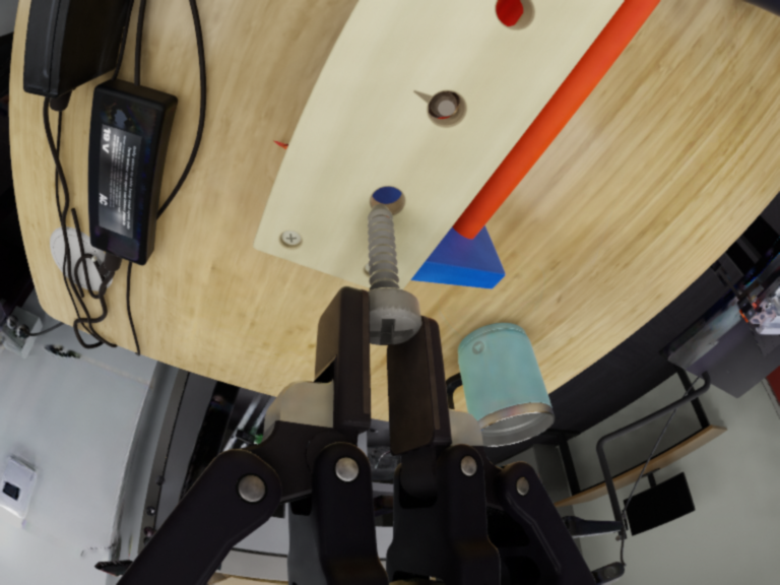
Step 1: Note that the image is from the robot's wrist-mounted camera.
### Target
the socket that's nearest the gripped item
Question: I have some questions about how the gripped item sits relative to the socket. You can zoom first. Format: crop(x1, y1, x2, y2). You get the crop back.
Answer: crop(320, 150, 440, 270)
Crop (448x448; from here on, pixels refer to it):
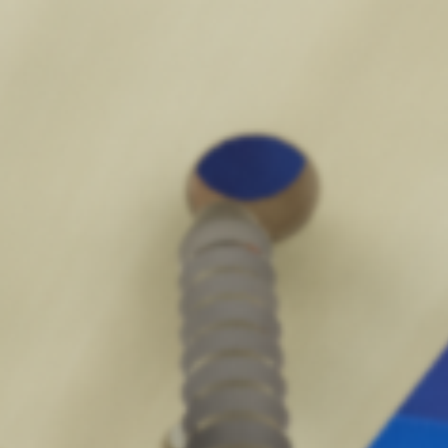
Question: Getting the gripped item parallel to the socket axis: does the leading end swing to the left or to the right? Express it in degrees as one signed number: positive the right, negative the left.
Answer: 0
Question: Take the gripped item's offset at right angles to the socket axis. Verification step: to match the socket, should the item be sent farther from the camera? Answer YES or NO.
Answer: NO
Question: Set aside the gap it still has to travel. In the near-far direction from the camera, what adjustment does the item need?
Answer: Move it nearer the camera.
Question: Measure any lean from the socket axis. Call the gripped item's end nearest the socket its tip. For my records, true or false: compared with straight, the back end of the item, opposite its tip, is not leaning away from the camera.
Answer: False
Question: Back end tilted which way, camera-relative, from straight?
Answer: Away from the camera.
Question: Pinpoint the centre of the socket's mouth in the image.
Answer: (253, 192)
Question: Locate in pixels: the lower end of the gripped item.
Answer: (223, 222)
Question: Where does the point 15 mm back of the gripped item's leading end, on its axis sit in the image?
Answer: (230, 333)
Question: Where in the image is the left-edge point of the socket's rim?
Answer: (190, 196)
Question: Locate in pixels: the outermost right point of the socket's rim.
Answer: (315, 187)
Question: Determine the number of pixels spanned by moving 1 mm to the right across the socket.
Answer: 10.2
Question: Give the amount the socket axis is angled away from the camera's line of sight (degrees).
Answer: 31
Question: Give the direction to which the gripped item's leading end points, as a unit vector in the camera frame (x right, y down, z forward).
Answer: [-0.06, -0.82, 0.57]
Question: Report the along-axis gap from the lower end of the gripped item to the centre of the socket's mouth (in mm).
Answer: 2.8
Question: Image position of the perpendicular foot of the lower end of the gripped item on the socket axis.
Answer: (254, 206)
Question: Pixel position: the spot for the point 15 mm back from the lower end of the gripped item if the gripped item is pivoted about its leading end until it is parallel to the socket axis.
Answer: (228, 312)
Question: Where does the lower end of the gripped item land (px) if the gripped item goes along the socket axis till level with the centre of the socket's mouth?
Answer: (222, 207)
